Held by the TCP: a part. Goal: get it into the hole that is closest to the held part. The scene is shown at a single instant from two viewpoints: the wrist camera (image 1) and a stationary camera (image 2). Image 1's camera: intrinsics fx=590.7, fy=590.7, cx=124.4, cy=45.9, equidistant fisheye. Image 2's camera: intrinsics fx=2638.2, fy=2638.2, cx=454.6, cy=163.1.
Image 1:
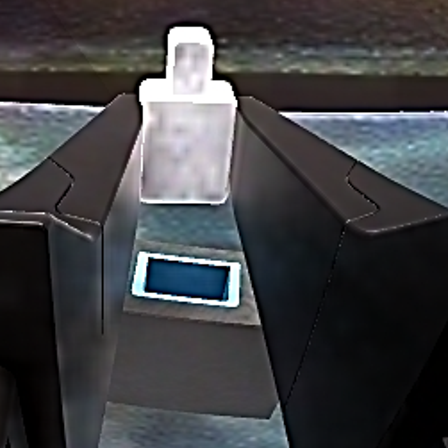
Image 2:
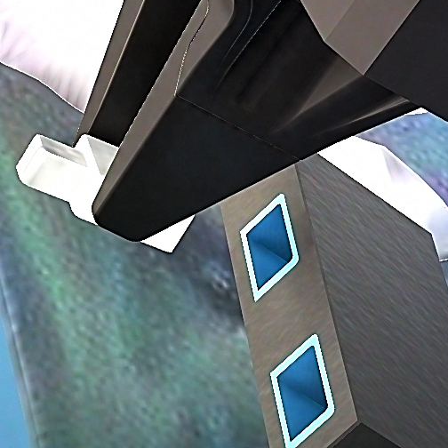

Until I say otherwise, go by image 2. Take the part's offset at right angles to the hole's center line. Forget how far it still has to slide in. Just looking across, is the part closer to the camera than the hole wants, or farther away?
closer
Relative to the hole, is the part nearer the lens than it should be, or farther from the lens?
Nearer
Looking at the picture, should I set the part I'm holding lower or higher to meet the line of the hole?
higher
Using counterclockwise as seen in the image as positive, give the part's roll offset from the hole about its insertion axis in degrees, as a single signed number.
7
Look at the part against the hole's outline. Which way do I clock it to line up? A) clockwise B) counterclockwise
A
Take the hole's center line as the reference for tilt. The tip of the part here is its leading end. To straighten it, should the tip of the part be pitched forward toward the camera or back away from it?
The tip should be pitched back away from the camera.
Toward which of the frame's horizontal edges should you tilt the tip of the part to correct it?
Toward the bottom edge
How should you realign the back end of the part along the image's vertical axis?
Tilt it up
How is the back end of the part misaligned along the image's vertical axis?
Tilted down
